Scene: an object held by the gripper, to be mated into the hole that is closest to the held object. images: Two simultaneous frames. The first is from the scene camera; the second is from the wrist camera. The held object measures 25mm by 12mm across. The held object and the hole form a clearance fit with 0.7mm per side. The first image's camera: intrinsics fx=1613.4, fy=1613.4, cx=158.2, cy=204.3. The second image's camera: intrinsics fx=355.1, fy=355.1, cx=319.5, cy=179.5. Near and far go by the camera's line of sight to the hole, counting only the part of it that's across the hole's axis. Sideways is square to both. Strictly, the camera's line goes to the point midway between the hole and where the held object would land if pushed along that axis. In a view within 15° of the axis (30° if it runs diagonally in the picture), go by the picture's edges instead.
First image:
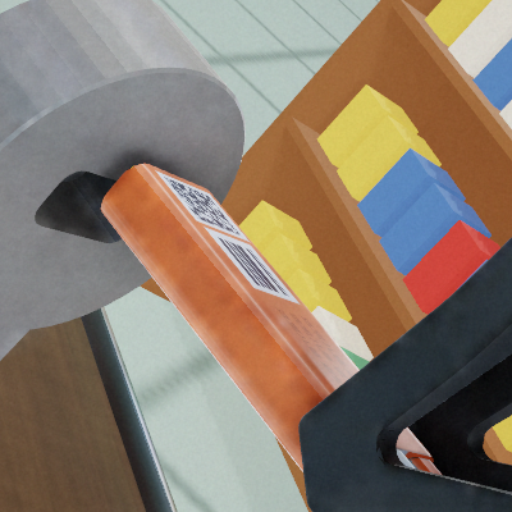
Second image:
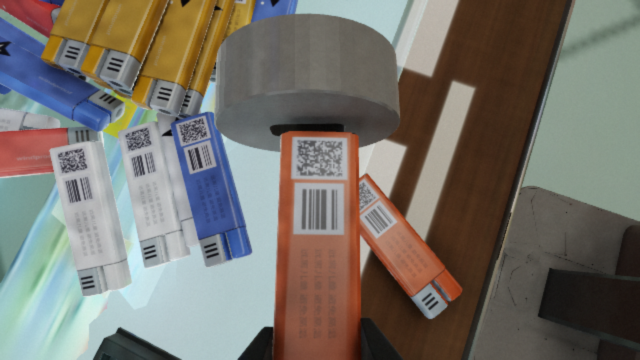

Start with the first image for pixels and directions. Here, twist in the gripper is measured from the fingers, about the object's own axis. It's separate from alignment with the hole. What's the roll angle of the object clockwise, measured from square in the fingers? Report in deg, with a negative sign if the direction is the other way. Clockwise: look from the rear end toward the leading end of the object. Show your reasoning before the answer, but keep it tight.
Across its leading end, its midline runs from (133, 224) to (176, 174)
Square in the fingers, that would run from (134, 224) to (176, 174)
So it's rolled about 2° clockwise
Answer: 2
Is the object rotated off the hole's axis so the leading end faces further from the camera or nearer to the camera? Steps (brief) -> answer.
If it were straight, the object would be seen about 58° from end-on
It's seen about 55° from end-on
Its rear end leans 58 - 55 = 3° nearer to the camera, so its leading end points further from the camera
Answer: Further
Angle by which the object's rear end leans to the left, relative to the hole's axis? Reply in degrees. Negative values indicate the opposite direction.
-2
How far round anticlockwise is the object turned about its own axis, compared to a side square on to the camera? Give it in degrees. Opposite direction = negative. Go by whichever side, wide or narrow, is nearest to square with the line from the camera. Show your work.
Across its leading end, its midline runs from (133, 224) to (176, 174)
Square to the camera, that would run from (128, 220) to (181, 178)
So it's rolled about 18° anticlockwise
Answer: 18
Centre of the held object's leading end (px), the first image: (155, 199)
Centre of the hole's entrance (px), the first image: (96, 208)
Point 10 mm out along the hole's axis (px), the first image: (124, 247)
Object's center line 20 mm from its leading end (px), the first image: (215, 274)
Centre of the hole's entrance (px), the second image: (307, 130)
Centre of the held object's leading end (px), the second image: (319, 137)
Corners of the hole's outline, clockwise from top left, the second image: (267, 124), (346, 123), (344, 135), (273, 136)
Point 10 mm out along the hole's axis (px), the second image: (308, 157)
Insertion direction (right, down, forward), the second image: [-0.01, -0.98, 0.19]
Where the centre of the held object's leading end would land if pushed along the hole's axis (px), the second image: (319, 121)
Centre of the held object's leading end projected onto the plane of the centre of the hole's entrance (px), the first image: (140, 179)
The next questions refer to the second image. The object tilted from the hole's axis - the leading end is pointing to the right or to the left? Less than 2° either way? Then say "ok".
ok
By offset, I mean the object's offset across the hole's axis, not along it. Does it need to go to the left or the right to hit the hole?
left
